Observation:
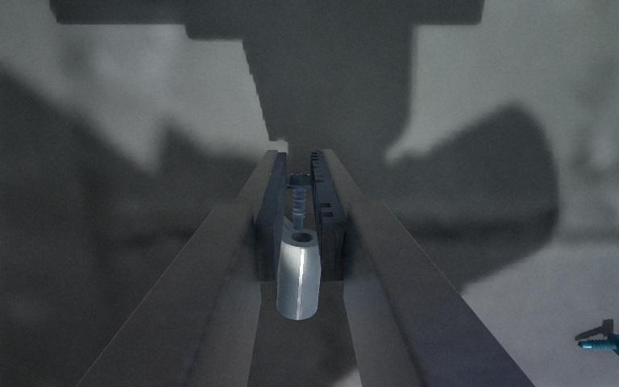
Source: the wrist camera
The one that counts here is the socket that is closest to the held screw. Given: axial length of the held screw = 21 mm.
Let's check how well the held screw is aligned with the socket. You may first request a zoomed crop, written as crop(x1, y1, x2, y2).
crop(240, 160, 350, 270)
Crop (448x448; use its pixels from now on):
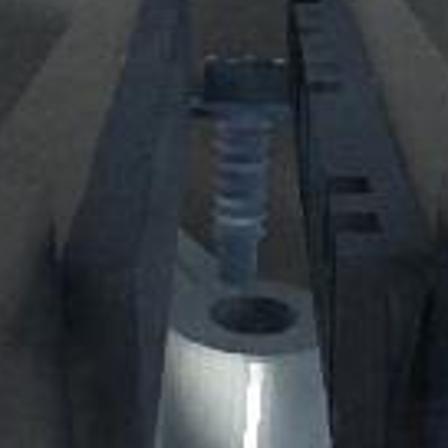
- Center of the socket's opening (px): [253, 314]
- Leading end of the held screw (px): [234, 294]
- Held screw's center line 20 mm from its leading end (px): [246, 68]
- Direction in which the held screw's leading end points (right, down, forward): [-0.06, 0.99, 0.13]
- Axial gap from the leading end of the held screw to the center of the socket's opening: 0.0 mm
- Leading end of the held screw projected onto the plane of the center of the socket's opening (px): [234, 295]

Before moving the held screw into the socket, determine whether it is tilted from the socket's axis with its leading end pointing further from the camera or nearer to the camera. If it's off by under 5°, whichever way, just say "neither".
Nearer

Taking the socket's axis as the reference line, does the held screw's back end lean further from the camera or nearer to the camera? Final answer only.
Further

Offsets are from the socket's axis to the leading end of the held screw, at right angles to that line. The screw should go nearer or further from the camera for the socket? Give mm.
Nearer, 3.8 mm.

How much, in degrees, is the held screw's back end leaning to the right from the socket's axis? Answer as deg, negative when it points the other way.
-1
